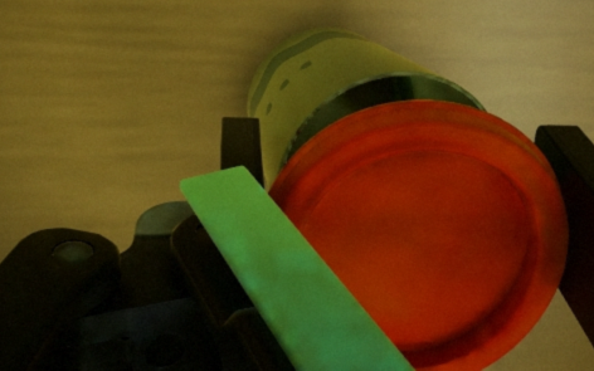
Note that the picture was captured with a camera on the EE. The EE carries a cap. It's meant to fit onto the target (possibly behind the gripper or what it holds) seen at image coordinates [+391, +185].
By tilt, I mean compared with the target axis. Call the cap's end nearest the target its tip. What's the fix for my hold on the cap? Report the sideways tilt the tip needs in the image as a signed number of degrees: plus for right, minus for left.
-4°
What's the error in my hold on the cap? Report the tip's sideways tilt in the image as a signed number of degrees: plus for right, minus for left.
4°
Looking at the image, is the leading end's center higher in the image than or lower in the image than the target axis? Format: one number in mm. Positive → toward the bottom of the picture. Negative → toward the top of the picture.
1
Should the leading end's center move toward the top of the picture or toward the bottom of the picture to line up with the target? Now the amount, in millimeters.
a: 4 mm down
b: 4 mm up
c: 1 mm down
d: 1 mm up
d
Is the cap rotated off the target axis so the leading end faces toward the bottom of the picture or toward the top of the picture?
up
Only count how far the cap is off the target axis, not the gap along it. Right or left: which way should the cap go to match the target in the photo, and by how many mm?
Right, 3 mm
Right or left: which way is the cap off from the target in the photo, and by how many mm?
Left, 3 mm
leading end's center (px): [408, 241]
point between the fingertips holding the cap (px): [390, 163]
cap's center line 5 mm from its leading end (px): [414, 257]
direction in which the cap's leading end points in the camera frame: [0.00, -0.32, 0.95]
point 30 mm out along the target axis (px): [442, 257]
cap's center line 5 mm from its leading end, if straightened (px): [416, 255]
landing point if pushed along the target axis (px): [375, 192]
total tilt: 6 deg
